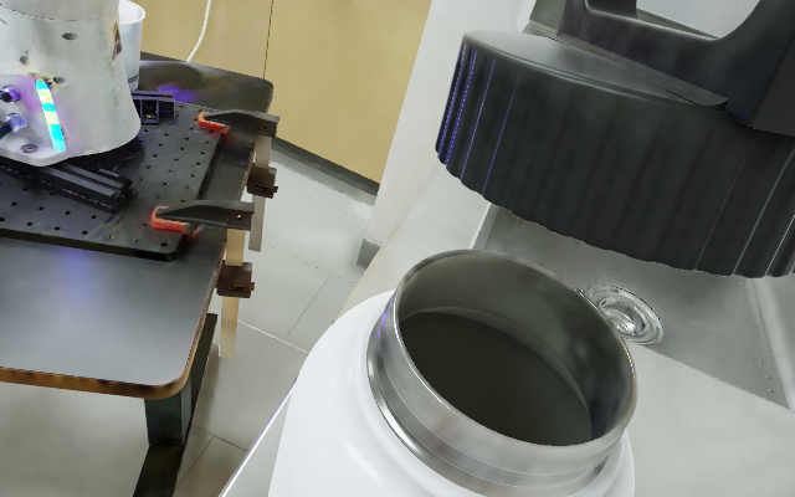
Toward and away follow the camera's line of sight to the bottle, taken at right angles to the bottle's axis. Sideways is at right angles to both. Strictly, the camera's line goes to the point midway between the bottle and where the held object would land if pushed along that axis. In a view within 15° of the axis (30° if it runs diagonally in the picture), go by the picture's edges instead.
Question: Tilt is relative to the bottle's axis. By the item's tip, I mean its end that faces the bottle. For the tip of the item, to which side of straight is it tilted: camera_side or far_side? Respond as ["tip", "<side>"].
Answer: ["tip", "camera_side"]
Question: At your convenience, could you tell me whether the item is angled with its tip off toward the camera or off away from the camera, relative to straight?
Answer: Toward
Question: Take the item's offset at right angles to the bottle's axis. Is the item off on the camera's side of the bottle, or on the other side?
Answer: the other side
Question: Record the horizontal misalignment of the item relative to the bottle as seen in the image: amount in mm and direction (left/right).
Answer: 1.3 mm right
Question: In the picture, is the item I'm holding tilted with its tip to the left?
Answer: No
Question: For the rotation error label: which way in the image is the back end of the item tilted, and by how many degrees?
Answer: Left, 9°
